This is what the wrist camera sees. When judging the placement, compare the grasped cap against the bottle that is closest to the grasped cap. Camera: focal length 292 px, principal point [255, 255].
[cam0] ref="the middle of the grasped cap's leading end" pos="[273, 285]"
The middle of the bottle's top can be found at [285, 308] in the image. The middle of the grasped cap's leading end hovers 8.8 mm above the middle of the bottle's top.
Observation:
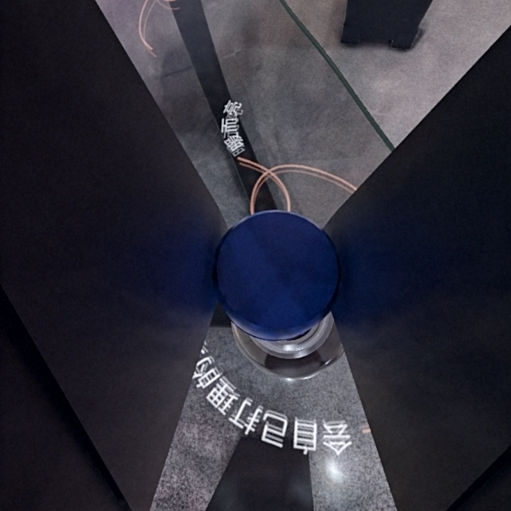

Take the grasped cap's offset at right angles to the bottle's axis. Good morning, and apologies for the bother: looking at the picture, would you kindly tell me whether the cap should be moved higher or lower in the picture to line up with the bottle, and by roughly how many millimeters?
Lower, by 6.2 mm

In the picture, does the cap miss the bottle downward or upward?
It misses upward in the picture.

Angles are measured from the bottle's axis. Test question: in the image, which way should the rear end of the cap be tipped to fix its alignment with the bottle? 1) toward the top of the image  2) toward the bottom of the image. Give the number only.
2
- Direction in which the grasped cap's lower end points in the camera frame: [0.01, 0.31, 0.95]
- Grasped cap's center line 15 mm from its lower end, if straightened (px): [268, 276]
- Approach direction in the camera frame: [0.13, 0.23, 0.96]

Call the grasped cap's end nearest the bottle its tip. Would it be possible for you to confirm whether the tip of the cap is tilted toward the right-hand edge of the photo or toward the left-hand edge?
It is tilted toward the left-hand edge.
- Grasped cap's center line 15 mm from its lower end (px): [276, 271]
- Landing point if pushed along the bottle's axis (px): [275, 288]
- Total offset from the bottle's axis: 6.9 mm
